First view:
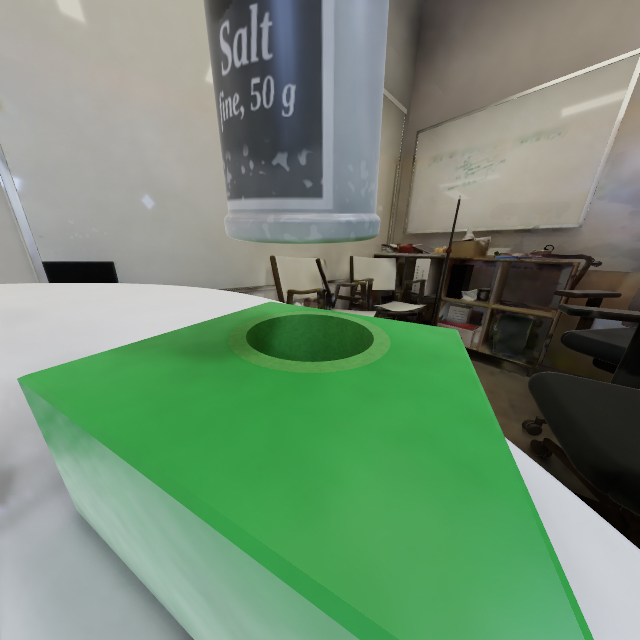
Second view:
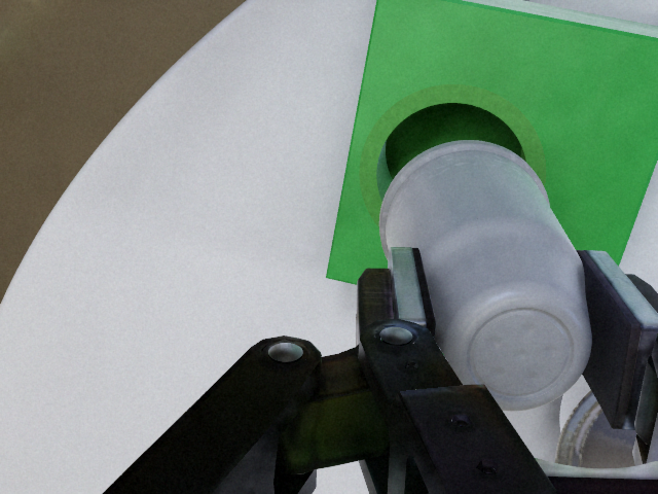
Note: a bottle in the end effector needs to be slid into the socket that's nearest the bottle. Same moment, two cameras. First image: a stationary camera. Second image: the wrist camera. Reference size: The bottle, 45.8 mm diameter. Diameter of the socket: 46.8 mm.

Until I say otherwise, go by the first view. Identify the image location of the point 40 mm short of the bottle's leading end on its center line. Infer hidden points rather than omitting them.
(299,52)

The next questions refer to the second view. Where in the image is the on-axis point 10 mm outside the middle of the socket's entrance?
(450,186)

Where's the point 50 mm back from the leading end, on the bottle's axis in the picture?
(497,302)

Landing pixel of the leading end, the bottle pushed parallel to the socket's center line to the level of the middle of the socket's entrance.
(462,182)

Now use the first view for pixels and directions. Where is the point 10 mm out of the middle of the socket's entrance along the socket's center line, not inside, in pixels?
(311,306)

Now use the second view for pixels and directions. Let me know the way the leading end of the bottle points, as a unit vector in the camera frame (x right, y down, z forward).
[0.01, -0.38, 0.92]

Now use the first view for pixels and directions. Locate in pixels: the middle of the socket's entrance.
(310,331)

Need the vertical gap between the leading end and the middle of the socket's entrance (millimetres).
34 mm

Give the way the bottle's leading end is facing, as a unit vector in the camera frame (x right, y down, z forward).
[0.00, 0.90, 0.44]

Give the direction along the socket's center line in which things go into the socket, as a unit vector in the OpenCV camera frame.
[-0.03, 0.95, 0.30]

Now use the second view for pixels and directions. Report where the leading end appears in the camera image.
(462,220)

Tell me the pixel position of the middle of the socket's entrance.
(450,176)

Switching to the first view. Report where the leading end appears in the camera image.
(304,235)

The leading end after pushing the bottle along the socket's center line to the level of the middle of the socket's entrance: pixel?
(303,334)

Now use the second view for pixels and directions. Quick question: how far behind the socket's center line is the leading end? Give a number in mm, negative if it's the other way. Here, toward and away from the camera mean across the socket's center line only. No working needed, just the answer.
2

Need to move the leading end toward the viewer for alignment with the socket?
Yes
